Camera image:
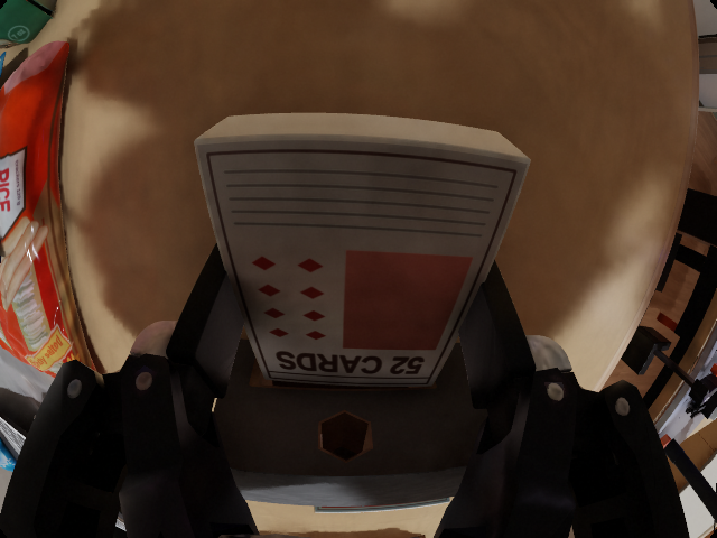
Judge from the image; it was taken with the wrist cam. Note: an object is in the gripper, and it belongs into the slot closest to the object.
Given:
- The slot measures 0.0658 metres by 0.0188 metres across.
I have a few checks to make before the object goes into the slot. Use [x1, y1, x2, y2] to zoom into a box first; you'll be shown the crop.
[120, 130, 520, 530]
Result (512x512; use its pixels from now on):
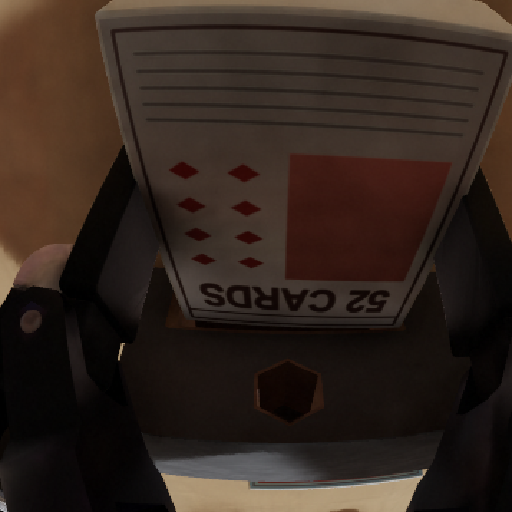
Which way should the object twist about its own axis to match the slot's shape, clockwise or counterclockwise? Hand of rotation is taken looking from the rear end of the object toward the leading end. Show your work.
Across its leading end, its midline runs from [189, 294] to [397, 303]
Matched to the slot, that would run from [189, 299] to [396, 299]
So it's rolled about 3° clockwise
Final answer: Counterclockwise
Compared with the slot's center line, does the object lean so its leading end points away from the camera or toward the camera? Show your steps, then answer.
If it were straight, the object would be seen about 39° from end-on
It's seen about 30° from end-on
Its rear end leans 39 - 30 = 9° toward the camera, so its leading end points away from the camera
Final answer: Away
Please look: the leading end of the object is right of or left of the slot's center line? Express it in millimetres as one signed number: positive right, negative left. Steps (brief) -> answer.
Leading end at [293, 302], slot at [286, 306]
Gap along the axis ≈ 2.3 mm
Pushed straight in, it lands at [293, 306]
Its miss has a component of 7.0 px right
Scale that way ≈ 3.22 px/mm
Offset = 7.0 / 3.22 = 2.2 mm
Final answer: 2.2
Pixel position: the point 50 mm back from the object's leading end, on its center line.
[301, 182]
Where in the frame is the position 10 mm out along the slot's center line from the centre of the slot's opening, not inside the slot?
[287, 285]
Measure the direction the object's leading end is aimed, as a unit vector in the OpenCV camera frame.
[-0.05, 0.74, 0.67]
